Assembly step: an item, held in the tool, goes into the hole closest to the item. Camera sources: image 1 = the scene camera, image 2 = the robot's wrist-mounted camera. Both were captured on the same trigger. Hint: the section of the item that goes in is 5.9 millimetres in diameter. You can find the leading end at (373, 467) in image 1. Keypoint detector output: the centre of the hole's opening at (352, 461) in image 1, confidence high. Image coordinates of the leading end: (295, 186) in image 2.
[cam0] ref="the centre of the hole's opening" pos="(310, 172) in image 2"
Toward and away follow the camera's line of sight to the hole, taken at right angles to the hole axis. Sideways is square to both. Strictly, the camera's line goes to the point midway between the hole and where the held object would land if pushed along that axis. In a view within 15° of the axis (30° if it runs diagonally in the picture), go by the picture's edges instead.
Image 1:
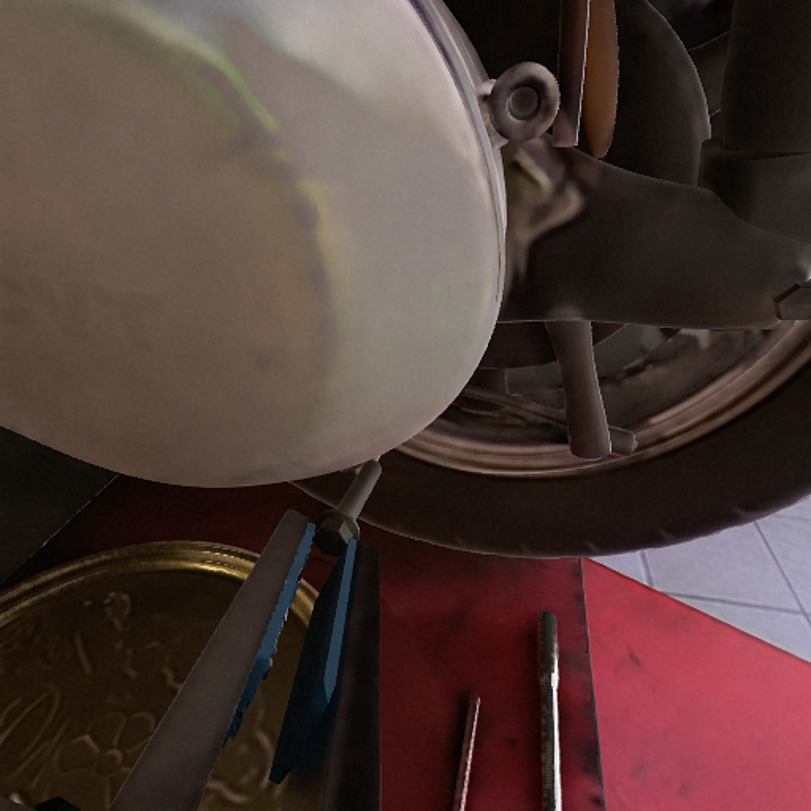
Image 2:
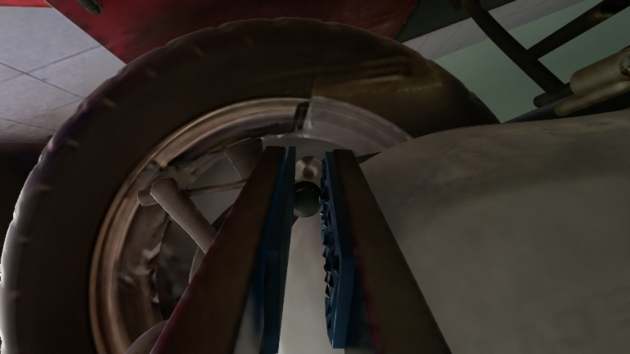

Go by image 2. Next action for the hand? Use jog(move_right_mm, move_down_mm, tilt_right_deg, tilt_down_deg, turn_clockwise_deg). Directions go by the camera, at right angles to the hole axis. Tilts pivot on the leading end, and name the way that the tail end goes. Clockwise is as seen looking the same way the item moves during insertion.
jog(6.5, -6.5, -5, -9, 0)

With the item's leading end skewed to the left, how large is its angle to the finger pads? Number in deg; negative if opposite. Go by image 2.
7
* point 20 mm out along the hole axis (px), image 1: (334, 501)
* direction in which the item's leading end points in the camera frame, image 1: [0.21, -0.36, 0.91]
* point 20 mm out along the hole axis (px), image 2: (312, 168)
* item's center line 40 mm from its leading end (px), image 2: (307, 202)
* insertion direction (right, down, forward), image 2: [-0.06, 0.06, 1.00]
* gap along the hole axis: 5.9 mm
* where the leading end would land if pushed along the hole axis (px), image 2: (295, 186)
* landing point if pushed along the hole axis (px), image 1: (377, 456)
